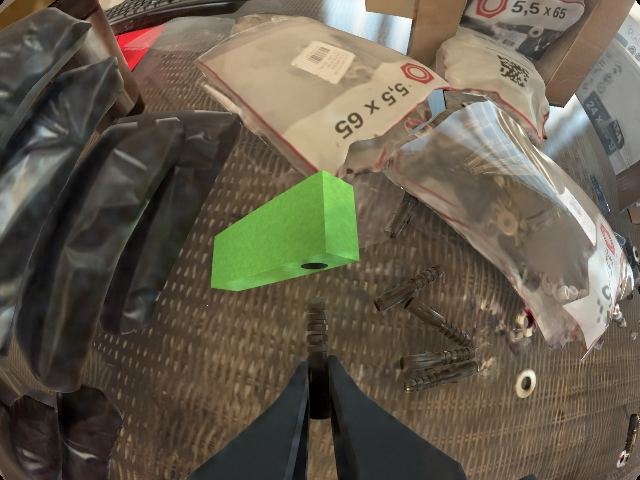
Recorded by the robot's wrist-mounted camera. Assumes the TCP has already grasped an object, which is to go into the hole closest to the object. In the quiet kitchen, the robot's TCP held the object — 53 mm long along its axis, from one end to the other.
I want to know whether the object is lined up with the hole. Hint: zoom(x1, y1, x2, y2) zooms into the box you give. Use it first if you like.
zoom(190, 210, 360, 380)
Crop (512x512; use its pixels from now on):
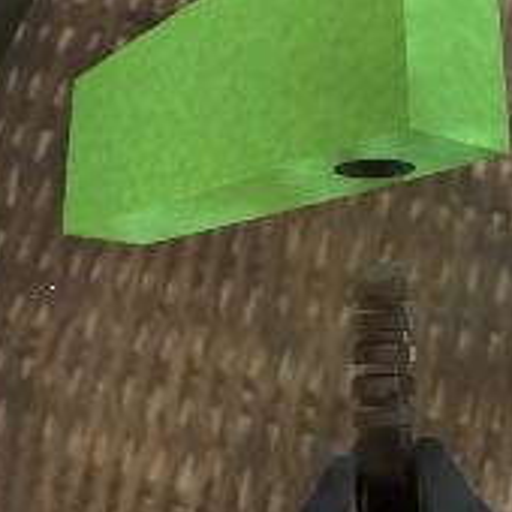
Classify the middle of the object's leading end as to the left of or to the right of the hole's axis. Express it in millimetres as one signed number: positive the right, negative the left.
0
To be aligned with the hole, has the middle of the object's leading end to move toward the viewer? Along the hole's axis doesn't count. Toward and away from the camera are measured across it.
Yes
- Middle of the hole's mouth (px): [374, 169]
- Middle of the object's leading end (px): [379, 265]
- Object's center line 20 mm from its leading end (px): [384, 401]
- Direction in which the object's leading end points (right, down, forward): [-0.04, -0.92, 0.39]
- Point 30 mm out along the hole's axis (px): [381, 385]
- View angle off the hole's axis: 76°
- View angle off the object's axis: 79°
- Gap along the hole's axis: 12 mm
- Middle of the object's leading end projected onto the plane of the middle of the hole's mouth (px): [376, 183]
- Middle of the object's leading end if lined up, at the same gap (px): [376, 256]
